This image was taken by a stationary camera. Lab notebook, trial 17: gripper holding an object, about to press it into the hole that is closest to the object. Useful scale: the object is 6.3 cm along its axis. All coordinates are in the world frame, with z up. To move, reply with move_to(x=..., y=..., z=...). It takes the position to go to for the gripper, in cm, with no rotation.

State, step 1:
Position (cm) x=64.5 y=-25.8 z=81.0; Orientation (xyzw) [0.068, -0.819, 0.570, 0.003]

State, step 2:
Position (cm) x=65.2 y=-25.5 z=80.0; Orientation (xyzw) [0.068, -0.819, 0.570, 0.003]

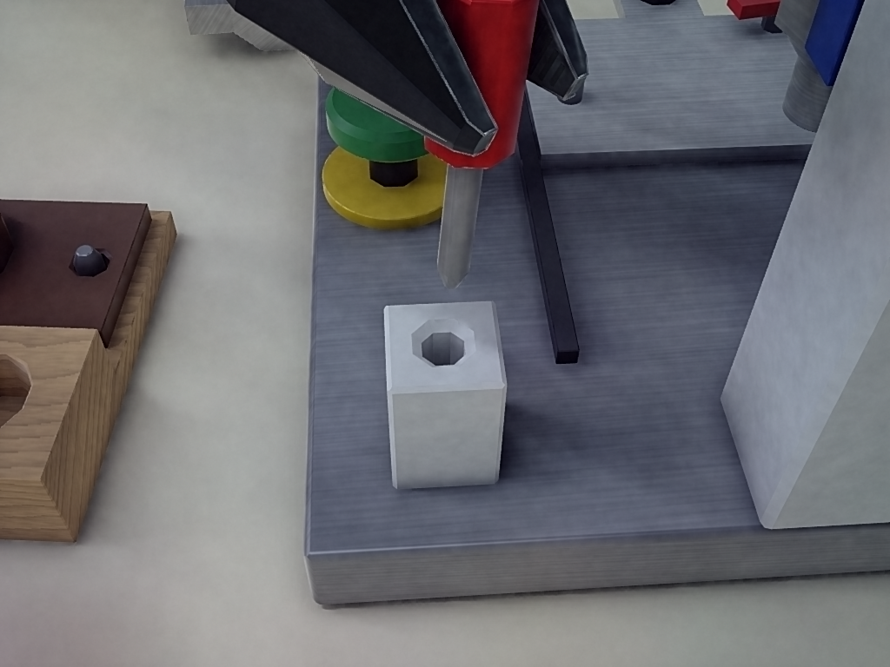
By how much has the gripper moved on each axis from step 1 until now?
x=0.7 y=0.3 z=-1.0
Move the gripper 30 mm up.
move_to(x=65.2, y=-25.5, z=83.0)
